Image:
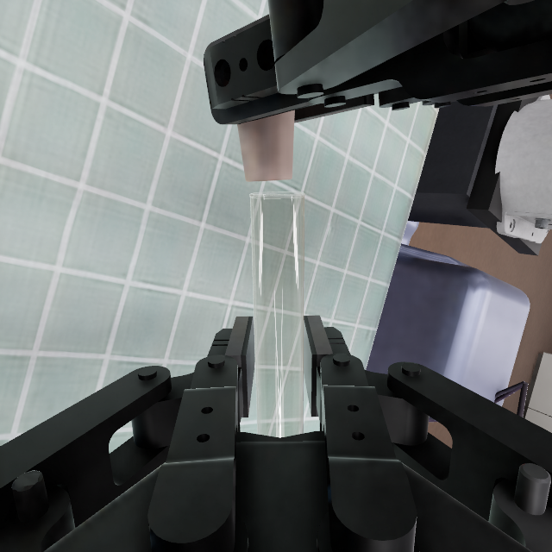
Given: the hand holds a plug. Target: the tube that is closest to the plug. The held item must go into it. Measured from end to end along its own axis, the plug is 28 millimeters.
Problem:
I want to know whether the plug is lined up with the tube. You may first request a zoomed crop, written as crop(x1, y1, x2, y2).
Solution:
crop(190, 90, 340, 240)
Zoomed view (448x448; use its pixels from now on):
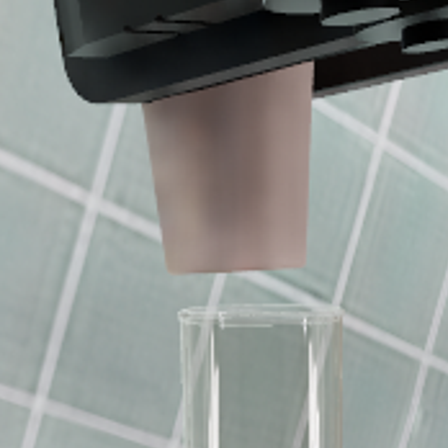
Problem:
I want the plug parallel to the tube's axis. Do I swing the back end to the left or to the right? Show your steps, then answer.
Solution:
Leading end at (236, 271)
10 mm back along its center line: (231, 177)
If it were straight, that would be at (235, 176)
The difference has a component of 3.8 px to the left
At about 9.23 px/mm, that's 3.8 / 9.23 = 0.4 mm
Its back end leans asin(0.4 / 10) = 2° that way, so its leading end points to the right
Final answer: right
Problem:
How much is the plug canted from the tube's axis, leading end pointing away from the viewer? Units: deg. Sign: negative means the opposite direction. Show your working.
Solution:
If it were straight, the plug would be seen about 89° from end-on
It's seen about 90° from end-on
Its back end leans 90 - 89 = 1° away from the viewer, so its leading end points toward the viewer
Final answer: -1
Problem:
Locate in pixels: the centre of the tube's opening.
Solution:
(261, 309)
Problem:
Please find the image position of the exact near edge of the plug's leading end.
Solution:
(235, 271)
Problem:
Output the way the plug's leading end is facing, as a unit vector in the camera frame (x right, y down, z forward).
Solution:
[0.06, 0.97, 0.23]
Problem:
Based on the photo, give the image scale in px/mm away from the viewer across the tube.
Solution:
0.5
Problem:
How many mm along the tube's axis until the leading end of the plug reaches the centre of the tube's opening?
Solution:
4.5 mm
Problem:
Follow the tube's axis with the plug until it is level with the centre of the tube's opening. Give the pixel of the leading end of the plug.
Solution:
(237, 313)
